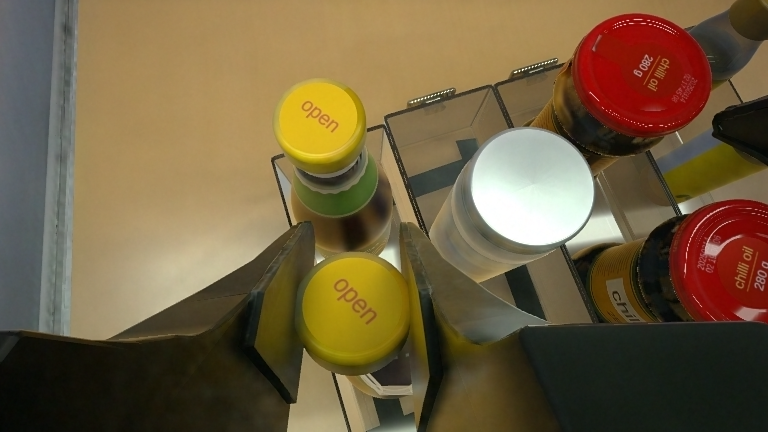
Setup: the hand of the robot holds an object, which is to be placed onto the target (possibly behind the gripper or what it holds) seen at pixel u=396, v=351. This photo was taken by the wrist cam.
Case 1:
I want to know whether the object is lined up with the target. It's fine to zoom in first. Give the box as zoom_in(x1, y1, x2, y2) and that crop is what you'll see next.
zoom_in(210, 122, 520, 432)
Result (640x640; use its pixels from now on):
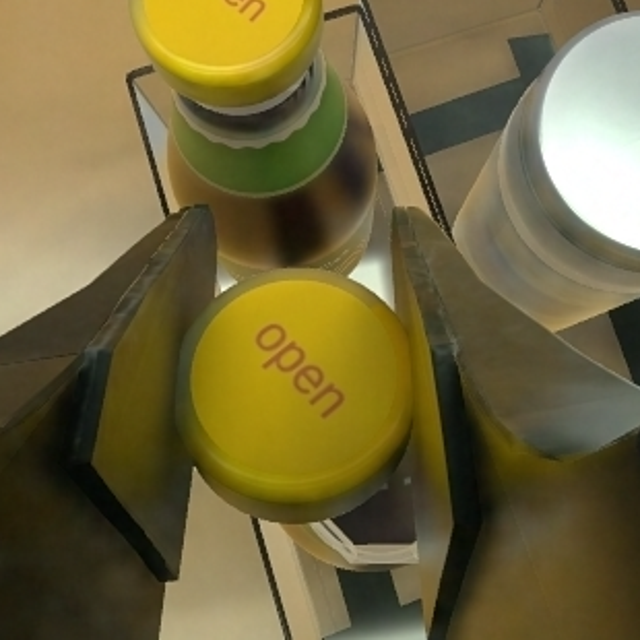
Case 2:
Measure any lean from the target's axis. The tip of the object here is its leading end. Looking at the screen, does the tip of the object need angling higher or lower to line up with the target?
Higher
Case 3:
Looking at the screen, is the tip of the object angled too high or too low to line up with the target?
Too low
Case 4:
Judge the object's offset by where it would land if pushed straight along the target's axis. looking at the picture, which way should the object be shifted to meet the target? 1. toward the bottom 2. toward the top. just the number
1
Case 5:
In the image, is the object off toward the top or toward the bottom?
Top
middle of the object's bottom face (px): x=298, y=406
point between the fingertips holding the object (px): x=299, y=202
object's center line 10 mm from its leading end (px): x=295, y=380
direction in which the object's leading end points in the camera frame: [-0.01, 0.55, 0.84]
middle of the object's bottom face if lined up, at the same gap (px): x=387, y=478
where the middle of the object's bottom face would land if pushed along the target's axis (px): x=302, y=407
